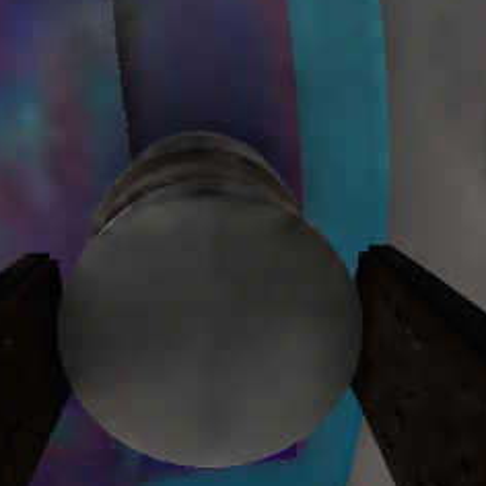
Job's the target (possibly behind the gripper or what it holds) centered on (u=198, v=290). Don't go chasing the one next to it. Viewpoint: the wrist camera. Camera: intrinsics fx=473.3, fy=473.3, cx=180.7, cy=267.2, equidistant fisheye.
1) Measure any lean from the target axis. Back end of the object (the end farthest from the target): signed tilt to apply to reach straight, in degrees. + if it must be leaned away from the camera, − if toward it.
4°
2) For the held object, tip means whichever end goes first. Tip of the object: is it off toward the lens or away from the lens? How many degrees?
Away from the lens, 4°
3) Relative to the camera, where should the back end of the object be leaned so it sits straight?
Away from the camera
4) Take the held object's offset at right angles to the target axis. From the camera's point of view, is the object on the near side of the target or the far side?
The far side.
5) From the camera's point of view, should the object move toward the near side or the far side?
Toward the near side.
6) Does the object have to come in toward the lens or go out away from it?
in
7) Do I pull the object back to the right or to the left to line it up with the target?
left
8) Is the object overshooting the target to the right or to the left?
right
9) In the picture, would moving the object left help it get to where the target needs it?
Yes
